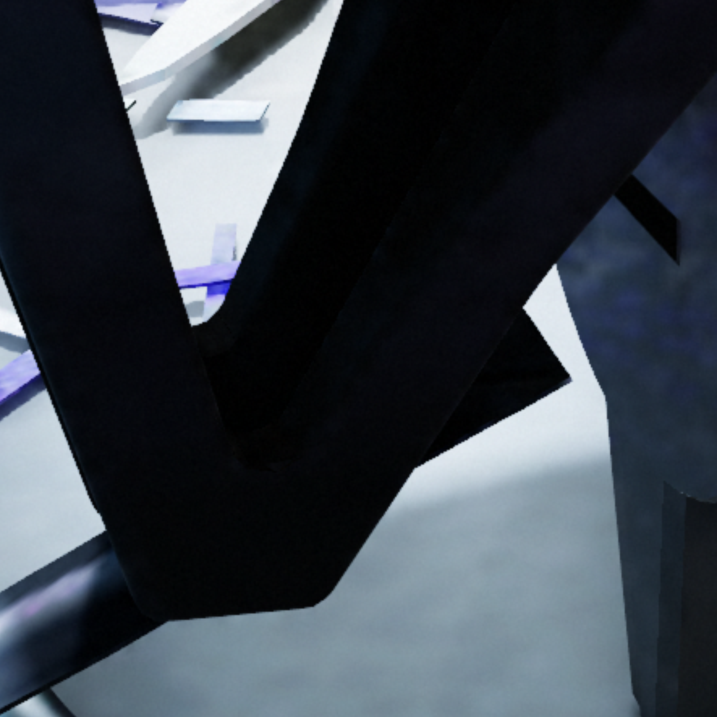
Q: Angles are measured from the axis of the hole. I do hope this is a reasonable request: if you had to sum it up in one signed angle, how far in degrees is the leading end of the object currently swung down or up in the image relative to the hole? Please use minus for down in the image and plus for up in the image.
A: +17°

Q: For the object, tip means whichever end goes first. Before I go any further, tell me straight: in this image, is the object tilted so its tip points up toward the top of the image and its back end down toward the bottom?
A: Yes

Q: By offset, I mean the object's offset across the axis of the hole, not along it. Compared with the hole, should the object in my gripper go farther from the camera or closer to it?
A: It should go closer to the camera.

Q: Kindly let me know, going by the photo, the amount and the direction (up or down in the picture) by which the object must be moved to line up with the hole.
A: Up, 9.3 mm

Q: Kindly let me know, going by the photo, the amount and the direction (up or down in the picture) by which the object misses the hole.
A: Down, 9.3 mm

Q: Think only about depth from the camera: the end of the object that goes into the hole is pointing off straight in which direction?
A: Toward the camera

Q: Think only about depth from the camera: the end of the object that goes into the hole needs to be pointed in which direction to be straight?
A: Away from the camera

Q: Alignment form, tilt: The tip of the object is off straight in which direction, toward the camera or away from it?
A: The tip is off straight by 11° toward the camera.
